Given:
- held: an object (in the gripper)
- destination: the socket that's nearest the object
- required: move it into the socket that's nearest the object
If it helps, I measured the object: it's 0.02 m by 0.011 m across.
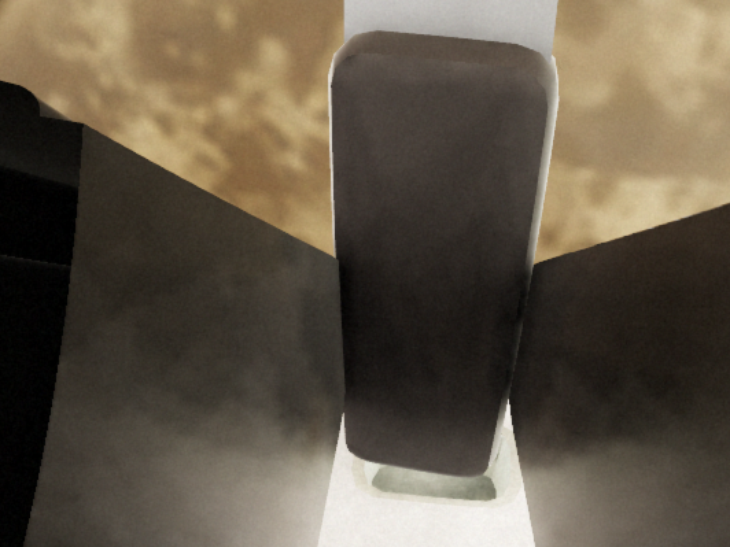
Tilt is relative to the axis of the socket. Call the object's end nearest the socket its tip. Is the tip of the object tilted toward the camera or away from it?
toward
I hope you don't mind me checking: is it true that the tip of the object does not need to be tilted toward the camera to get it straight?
Yes
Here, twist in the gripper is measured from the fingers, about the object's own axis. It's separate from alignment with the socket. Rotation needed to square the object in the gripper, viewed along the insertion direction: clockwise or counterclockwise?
Counterclockwise
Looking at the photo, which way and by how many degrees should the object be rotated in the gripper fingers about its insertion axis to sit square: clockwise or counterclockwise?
counterclockwise, 10°
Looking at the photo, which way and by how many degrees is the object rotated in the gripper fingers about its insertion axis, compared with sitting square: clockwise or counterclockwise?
clockwise, 10°
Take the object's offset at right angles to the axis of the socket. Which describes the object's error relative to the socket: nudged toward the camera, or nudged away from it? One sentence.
It's nudged toward the camera.
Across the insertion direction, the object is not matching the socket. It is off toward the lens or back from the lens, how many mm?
Toward the lens, 2 mm.
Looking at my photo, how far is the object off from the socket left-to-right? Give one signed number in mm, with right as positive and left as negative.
-3 mm
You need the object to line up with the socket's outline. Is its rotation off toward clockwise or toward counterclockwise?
It's off toward clockwise.
